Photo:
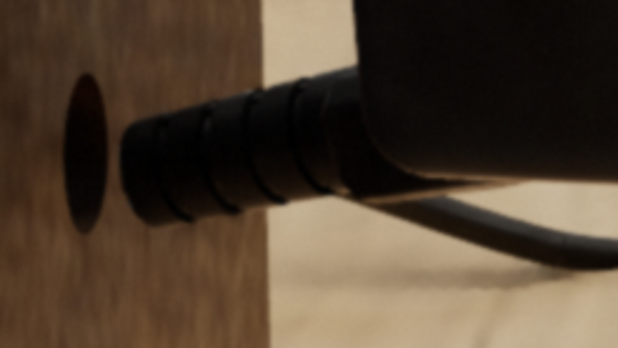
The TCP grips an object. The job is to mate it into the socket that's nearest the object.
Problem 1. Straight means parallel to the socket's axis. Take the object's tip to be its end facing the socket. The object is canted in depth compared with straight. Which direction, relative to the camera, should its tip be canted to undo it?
Toward the camera
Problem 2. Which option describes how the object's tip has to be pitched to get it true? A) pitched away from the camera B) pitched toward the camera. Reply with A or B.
B
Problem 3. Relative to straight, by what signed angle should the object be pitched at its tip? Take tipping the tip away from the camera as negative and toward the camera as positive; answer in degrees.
+14°
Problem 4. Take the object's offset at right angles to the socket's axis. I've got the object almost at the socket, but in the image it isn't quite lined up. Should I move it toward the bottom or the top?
top
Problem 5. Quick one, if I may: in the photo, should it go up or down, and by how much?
Up, 1 mm
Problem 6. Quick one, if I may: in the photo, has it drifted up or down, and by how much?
Down, 1 mm
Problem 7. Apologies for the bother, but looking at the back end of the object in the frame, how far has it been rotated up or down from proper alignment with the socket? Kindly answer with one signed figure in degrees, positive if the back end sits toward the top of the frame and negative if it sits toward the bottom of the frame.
+12°
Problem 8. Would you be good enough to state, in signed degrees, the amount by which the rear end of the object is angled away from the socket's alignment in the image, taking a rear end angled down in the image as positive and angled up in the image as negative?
-12°
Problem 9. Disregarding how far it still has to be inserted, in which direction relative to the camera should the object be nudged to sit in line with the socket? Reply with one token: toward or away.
toward
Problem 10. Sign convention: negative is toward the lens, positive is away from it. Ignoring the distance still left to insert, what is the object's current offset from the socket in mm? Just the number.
2
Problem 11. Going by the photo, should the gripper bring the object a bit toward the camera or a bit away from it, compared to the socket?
A bit toward the camera, 2 mm.
